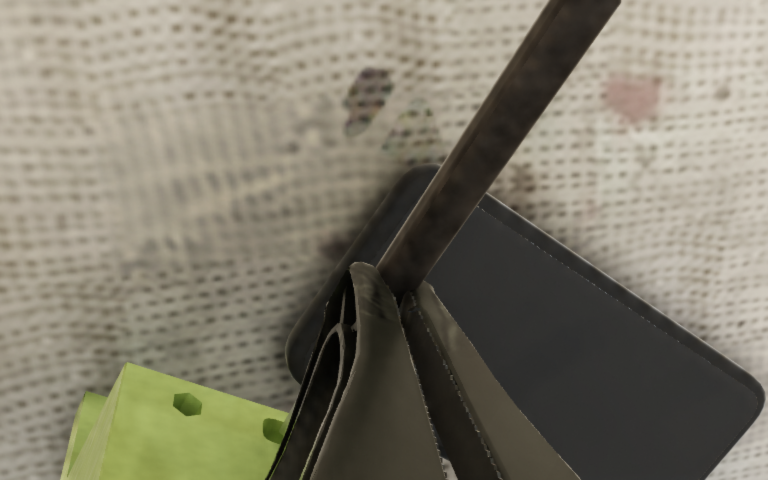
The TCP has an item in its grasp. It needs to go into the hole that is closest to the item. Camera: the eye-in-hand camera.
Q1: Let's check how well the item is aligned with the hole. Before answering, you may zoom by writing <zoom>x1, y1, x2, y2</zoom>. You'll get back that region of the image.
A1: <zoom>230, 380, 330, 480</zoom>
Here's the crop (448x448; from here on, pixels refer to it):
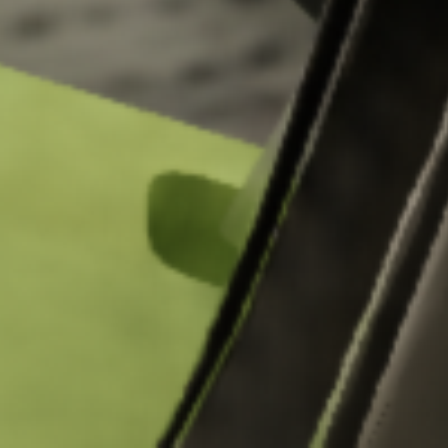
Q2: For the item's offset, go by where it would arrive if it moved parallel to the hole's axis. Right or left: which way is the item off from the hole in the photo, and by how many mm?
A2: Right, 2 mm
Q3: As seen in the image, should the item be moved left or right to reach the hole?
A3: Left
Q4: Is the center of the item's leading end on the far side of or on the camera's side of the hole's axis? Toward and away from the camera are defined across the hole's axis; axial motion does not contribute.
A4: camera's side
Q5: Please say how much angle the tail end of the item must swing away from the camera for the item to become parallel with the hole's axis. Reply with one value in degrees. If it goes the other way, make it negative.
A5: 12.3
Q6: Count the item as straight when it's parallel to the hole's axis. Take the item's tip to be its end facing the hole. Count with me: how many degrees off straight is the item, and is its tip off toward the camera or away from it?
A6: 12.3 degrees, away from the camera.
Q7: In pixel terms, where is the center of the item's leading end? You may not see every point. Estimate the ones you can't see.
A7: [273, 239]
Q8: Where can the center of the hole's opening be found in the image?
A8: [226, 235]
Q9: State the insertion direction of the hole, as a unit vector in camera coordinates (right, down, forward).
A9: [-0.49, 0.77, 0.41]
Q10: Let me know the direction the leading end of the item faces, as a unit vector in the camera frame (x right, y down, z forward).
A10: [-0.43, 0.68, 0.60]
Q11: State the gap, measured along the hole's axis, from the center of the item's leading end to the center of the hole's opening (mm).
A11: 3
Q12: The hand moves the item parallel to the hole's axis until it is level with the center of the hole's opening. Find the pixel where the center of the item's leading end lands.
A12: [243, 284]
